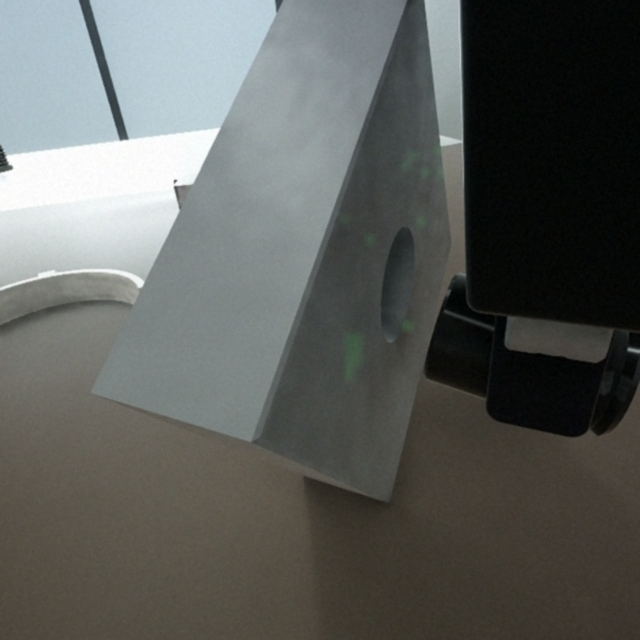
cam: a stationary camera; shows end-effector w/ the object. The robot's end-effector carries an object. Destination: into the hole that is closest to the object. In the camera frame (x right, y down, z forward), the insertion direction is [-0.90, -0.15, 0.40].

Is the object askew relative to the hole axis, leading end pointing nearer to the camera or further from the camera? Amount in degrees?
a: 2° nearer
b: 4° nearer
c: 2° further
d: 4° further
b
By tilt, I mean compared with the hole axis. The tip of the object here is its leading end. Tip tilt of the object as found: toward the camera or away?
As found, the tip is tilted 4° toward the camera.
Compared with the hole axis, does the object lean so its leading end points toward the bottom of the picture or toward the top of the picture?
up
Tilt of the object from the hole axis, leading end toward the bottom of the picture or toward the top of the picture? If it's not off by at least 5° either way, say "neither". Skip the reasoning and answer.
up
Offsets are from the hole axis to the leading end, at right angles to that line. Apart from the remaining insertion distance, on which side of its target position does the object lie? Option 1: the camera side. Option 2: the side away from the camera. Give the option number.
2
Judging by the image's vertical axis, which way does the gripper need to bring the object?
Up
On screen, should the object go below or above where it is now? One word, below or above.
above
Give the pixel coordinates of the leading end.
(439, 325)
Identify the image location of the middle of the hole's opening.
(399, 285)
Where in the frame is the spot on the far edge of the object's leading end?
(444, 324)
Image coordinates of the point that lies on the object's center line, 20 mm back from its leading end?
(516, 348)
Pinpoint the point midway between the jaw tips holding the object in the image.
(537, 380)
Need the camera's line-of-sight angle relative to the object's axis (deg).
86°
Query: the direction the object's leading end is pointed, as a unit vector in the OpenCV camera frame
[-0.90, -0.29, 0.32]
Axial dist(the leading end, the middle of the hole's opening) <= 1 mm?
no
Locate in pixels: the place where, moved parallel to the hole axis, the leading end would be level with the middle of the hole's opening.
(399, 319)
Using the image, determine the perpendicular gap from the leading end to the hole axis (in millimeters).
11.0 mm
